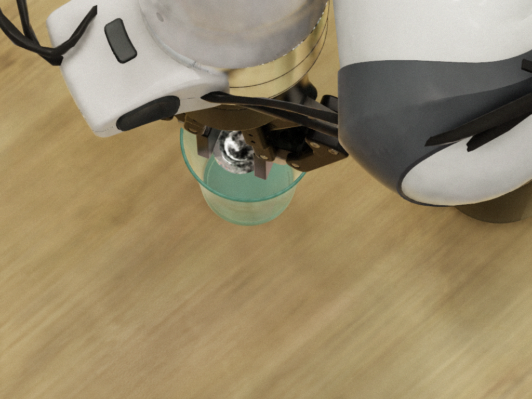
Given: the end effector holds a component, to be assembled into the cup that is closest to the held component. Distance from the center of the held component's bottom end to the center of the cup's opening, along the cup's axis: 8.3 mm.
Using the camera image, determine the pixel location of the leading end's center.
[240, 147]

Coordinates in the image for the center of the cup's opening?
[248, 136]

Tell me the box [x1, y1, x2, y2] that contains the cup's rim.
[182, 75, 314, 198]

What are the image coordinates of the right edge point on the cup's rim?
[314, 136]

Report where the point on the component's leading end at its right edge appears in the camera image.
[267, 147]

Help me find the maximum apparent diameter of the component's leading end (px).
55

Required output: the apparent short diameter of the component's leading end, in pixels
52

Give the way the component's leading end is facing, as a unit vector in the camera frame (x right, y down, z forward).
[0.01, 0.31, 0.95]

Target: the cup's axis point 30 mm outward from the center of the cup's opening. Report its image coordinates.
[248, 118]

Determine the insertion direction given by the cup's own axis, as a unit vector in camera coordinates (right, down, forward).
[-0.01, 0.31, 0.95]

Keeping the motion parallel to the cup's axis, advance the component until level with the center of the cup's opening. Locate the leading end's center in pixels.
[240, 152]

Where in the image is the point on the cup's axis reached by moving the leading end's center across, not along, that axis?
[248, 131]

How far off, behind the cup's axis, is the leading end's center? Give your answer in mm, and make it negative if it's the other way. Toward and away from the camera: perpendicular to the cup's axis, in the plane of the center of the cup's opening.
-9.8

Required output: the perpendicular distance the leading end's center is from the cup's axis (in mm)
10.9
